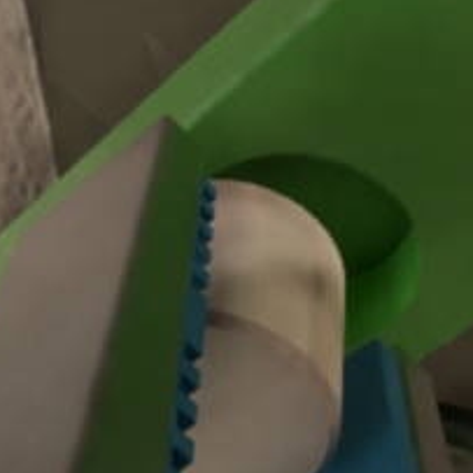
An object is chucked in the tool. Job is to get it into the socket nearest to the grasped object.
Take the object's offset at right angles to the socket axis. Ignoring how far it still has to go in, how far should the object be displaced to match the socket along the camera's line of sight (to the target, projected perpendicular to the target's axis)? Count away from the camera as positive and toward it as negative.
+2.3 mm
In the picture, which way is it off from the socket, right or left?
left
